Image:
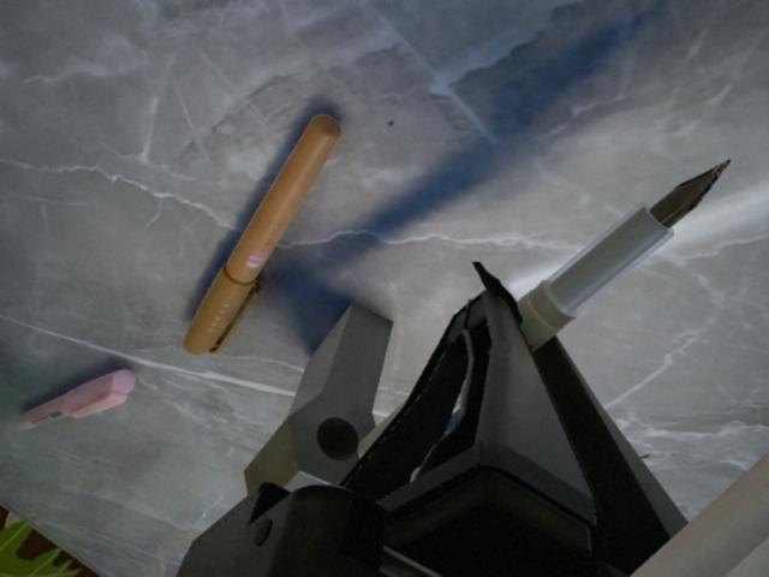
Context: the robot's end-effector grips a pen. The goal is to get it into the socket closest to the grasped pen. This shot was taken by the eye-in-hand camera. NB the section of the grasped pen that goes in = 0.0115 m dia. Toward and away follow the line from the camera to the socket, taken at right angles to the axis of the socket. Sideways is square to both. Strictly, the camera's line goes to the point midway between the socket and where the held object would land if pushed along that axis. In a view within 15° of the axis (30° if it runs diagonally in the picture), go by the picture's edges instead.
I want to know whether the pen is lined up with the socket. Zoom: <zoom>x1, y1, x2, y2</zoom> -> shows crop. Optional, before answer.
<zoom>270, 360, 440, 530</zoom>
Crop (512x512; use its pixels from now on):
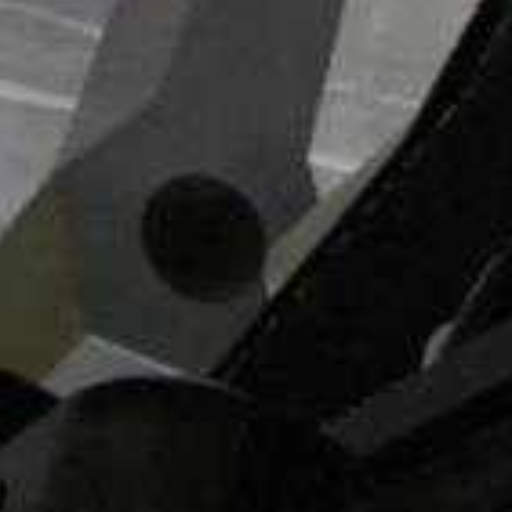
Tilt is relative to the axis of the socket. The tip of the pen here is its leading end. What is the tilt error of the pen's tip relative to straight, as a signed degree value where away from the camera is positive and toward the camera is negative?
-11°
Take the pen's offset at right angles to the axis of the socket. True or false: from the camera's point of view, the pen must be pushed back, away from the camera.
False
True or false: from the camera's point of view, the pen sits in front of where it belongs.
False
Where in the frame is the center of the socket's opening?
(204, 238)
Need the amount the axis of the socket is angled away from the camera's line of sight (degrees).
33
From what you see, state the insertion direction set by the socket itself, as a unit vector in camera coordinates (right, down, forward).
[-0.45, 0.56, 0.70]
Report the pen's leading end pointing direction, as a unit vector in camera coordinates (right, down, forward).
[-0.57, 0.61, 0.55]
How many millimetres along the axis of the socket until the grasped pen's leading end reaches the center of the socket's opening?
5.0 mm
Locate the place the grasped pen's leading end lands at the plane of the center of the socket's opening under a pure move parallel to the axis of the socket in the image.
(275, 306)
